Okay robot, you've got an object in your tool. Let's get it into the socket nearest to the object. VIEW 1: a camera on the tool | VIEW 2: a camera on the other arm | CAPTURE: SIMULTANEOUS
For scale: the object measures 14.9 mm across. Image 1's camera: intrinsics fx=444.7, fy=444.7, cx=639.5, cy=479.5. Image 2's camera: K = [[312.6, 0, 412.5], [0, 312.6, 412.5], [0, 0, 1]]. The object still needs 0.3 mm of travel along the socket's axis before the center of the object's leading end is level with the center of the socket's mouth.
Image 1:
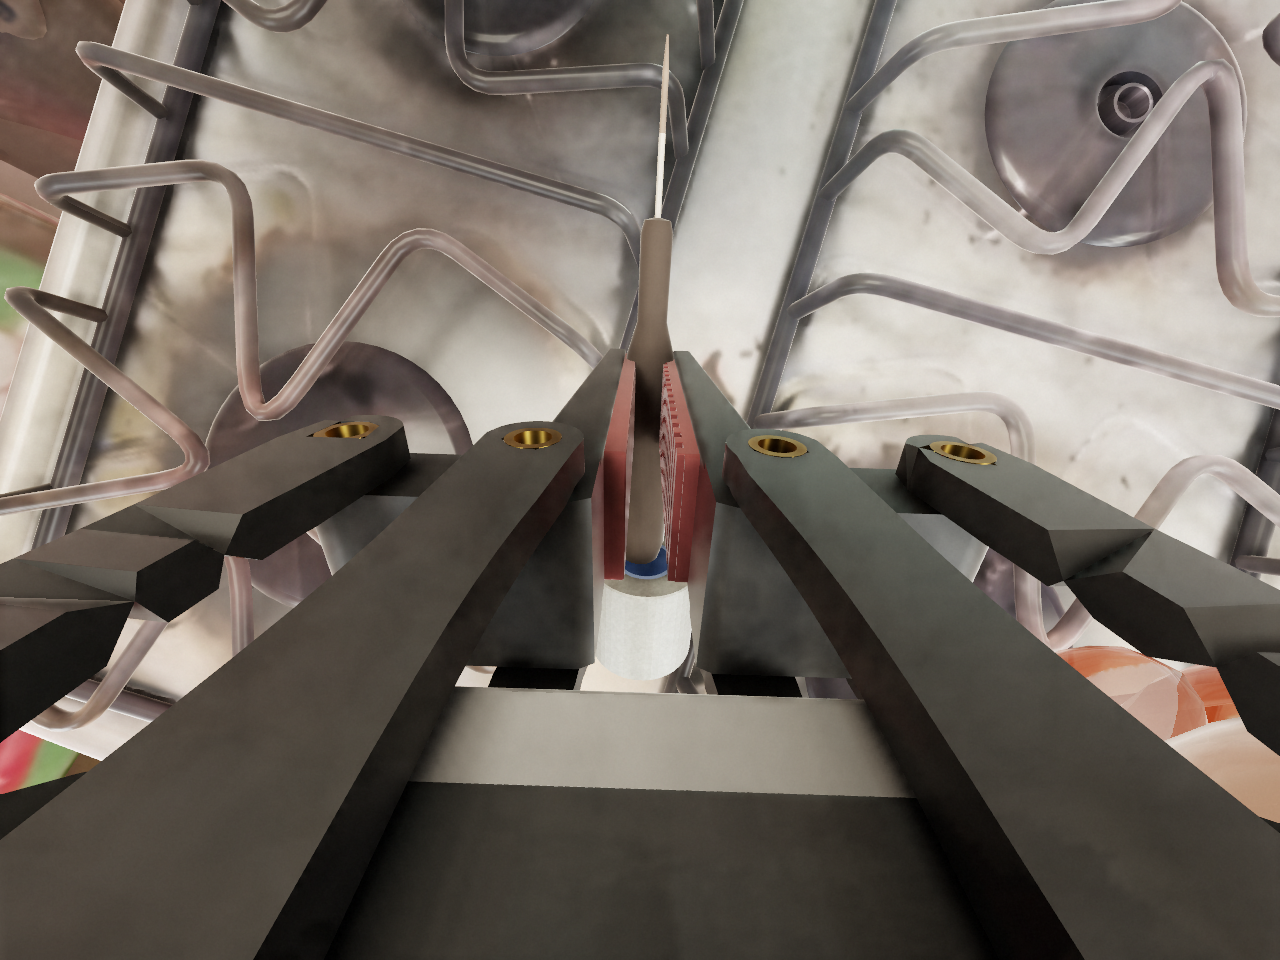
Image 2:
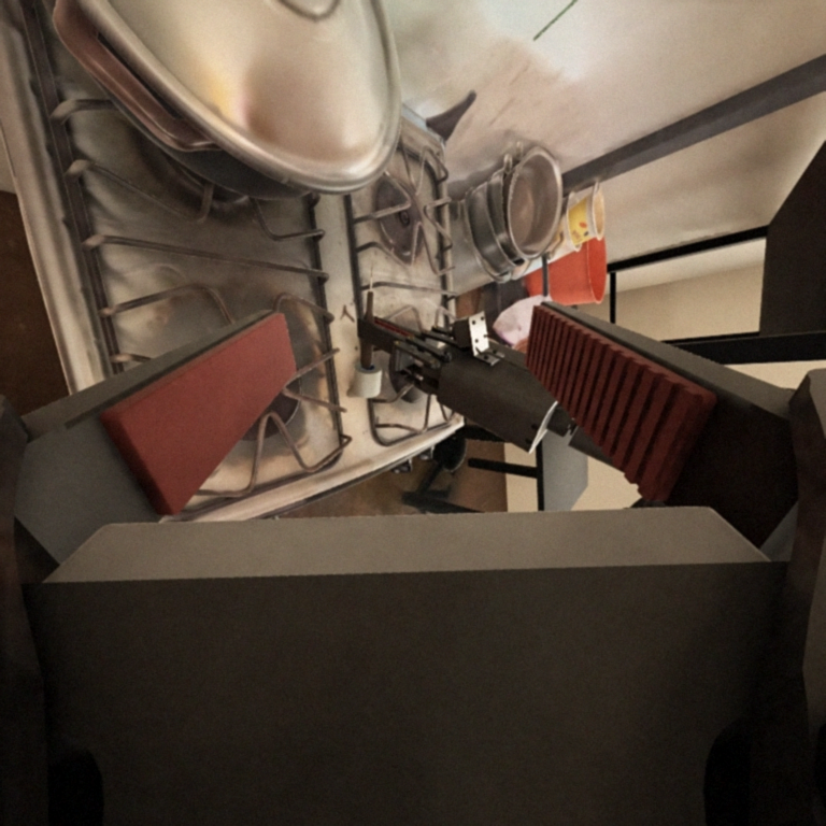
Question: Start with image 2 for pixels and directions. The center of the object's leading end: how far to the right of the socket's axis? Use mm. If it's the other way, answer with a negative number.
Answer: -2.6
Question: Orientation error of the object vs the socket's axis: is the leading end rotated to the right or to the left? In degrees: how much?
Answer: Left, 1°
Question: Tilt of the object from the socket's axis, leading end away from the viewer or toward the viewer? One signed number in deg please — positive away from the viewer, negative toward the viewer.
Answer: 0
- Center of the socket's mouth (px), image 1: (645, 558)
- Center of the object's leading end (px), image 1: (639, 554)
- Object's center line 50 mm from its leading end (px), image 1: (647, 409)
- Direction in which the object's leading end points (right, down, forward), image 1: [-0.04, 0.87, 0.49]
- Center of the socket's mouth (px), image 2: (367, 366)
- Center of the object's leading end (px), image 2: (365, 366)
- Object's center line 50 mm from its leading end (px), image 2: (368, 330)
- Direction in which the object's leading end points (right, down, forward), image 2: [-0.15, 0.78, 0.61]
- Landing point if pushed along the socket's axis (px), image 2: (365, 366)
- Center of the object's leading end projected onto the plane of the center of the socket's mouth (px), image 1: (639, 555)
